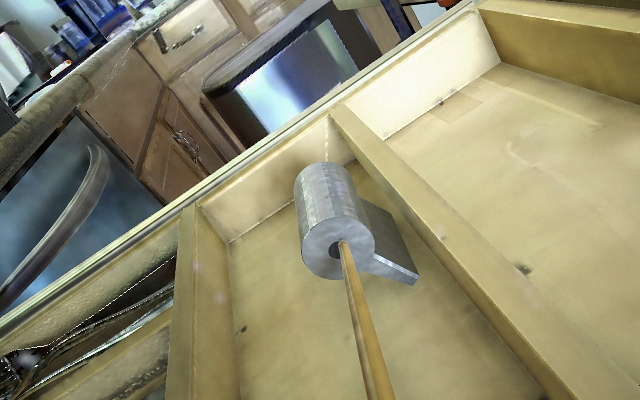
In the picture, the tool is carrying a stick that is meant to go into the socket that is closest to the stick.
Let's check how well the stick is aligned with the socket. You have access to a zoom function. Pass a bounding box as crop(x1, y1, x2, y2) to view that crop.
crop(280, 210, 390, 320)
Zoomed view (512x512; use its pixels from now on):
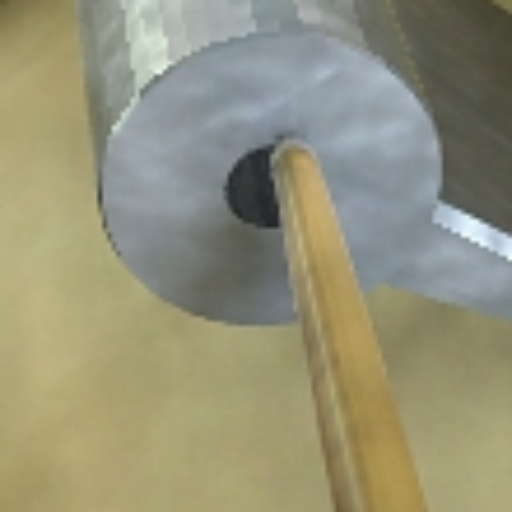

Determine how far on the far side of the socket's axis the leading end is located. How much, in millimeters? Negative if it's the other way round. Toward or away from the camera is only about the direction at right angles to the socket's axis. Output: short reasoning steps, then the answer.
Leading end at (293, 157), socket at (272, 186)
Gap along the axis ≈ 2.6 mm
Pushed straight in, it lands at (288, 138)
Its miss has a component of 42.7 px towards the camera
Scale that way ≈ 11.35 px/mm
Offset = 42.7 / 11.35 = 3.8 mm
Final answer: -3.8

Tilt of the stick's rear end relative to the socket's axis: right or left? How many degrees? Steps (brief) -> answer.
Leading end at (293, 157)
30 mm back along its center line: (355, 411)
If it were straight, that would be at (360, 417)
The difference has a component of 3.9 px left
At about 16.23 px/mm, that's 3.9 / 16.23 = 0.2 mm
Its rear end leans asin(0.2 / 30) = 0° that way
Final answer: 0°

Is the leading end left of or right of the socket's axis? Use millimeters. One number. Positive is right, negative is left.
+2.0
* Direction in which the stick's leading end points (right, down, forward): [-0.09, -0.45, 0.89]
